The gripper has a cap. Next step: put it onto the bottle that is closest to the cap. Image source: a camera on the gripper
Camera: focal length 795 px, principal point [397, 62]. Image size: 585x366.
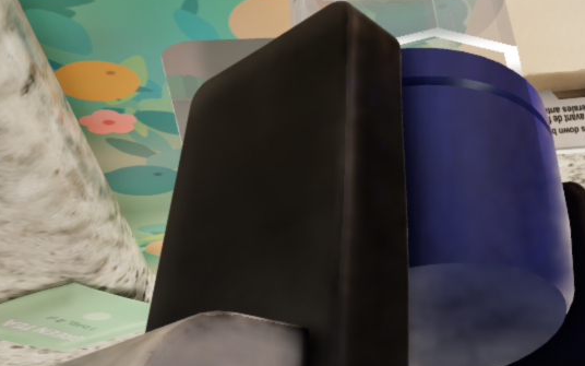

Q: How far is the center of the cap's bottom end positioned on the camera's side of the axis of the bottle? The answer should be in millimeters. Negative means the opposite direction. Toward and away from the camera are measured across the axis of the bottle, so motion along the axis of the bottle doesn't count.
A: -0.5

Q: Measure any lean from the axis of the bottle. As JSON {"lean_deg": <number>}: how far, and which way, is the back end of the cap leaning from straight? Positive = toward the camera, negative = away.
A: {"lean_deg": 12}

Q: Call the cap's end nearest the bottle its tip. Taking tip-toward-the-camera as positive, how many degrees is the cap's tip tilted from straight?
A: -12 degrees

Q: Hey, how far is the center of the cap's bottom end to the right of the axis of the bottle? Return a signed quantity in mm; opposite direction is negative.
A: -2.2

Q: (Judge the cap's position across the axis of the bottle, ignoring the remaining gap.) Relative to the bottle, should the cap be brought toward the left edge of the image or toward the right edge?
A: It should be brought toward the right edge.
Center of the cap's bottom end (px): [400, 142]
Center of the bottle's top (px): [413, 94]
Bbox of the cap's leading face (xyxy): [251, 40, 544, 221]
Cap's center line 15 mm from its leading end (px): [419, 267]
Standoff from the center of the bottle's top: 5.3 mm
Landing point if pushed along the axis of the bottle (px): [394, 99]
